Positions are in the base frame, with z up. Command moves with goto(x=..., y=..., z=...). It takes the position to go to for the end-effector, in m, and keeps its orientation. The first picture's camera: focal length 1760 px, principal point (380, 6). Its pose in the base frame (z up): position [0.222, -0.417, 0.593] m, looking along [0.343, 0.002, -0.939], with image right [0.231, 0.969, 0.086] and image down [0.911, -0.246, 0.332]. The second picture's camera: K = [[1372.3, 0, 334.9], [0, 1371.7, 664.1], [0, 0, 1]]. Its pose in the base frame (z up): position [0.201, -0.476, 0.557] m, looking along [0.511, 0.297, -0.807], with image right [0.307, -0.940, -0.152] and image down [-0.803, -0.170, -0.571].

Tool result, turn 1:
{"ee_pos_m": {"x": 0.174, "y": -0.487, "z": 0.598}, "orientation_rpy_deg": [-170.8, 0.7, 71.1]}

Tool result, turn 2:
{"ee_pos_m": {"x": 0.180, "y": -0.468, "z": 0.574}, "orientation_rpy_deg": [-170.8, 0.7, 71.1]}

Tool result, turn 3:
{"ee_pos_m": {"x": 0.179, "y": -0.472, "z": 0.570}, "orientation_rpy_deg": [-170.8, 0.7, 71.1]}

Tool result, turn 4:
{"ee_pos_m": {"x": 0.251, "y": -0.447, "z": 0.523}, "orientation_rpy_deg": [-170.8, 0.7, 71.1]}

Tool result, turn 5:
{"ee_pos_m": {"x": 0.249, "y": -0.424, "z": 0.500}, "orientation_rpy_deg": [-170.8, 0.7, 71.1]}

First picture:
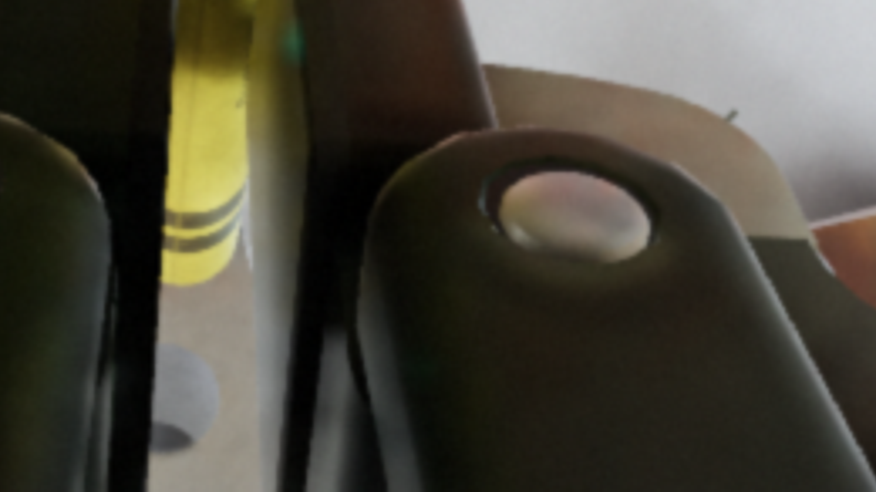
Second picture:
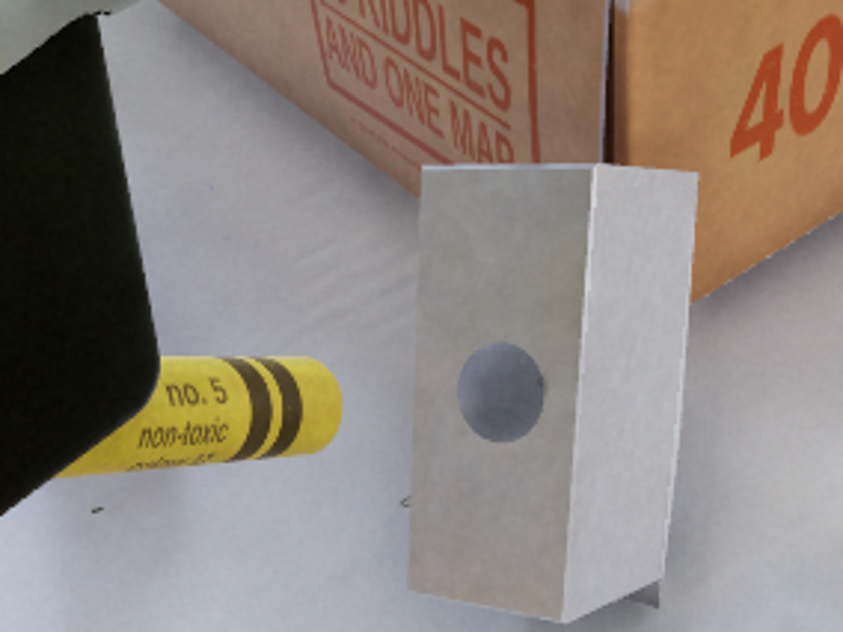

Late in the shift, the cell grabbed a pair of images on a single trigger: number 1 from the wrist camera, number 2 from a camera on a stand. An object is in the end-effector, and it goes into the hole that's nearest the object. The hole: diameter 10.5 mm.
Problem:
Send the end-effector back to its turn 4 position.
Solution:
goto(x=0.251, y=-0.447, z=0.523)
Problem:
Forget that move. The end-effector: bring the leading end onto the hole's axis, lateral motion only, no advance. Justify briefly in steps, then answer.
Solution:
Now at {"x": 0.249, "y": -0.424, "z": 0.500}
Move by {"x": -0.001, "y": 0.000, "z": -0.002}
x: 0.249 - 0.001 = 0.248
y: -0.424 + 0.000 = -0.424
z: 0.500 - 0.002 = 0.498
Answer: goto(x=0.248, y=-0.424, z=0.498)
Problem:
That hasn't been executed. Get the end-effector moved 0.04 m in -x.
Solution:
goto(x=0.209, y=-0.424, z=0.500)
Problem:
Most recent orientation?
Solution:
[-170.8, 0.7, 71.1]
